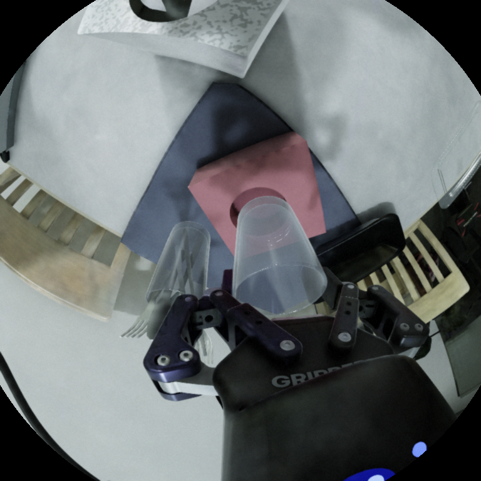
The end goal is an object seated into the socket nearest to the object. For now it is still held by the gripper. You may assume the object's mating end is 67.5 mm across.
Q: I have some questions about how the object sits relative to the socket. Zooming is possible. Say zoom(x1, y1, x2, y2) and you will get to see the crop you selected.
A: zoom(180, 130, 380, 330)
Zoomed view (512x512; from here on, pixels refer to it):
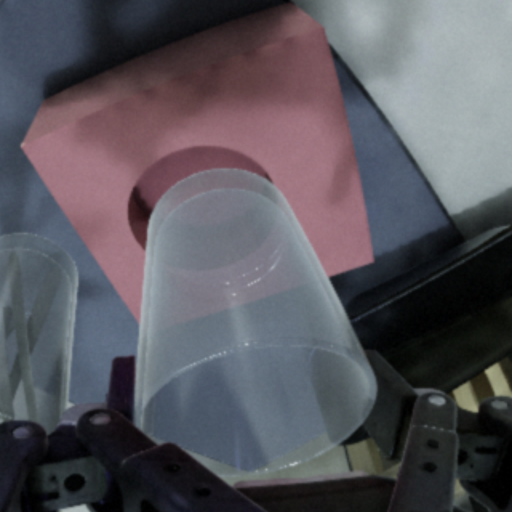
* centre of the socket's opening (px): x=203, y=213
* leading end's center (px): x=220, y=229
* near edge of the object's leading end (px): x=210, y=168
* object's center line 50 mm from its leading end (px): x=237, y=310
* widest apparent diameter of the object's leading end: 142 px
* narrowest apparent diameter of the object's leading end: 115 px
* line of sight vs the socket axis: 35 degrees
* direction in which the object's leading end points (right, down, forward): [-0.02, -0.67, 0.74]
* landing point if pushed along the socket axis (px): x=218, y=218
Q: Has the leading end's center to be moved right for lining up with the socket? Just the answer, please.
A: no
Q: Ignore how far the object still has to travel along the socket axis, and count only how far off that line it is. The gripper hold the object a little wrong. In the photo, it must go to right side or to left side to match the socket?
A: Left side
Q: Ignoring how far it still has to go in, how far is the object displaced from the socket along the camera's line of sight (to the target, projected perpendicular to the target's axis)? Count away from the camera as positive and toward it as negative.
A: +4.1 mm
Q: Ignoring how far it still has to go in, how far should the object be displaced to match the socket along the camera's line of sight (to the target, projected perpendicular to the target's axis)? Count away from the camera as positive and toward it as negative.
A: -4.1 mm
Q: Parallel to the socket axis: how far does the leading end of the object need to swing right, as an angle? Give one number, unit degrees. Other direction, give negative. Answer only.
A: 1
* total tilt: 1 degree
